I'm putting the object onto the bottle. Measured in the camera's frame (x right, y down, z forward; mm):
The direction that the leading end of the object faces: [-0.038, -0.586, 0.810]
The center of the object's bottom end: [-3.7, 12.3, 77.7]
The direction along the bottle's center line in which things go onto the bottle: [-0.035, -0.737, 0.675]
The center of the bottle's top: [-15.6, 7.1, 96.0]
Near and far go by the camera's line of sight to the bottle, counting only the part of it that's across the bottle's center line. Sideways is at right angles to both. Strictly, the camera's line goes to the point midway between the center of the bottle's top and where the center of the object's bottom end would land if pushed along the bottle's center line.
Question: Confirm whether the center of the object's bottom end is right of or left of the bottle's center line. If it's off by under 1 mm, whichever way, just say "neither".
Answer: Right

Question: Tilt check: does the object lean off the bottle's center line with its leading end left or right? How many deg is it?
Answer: Right, 1.0°

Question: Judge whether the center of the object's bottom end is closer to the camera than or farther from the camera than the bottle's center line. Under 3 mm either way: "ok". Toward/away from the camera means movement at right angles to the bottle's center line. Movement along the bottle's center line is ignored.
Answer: Closer

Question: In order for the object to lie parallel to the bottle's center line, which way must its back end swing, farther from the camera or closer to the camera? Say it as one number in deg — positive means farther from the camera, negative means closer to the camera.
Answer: 11.6
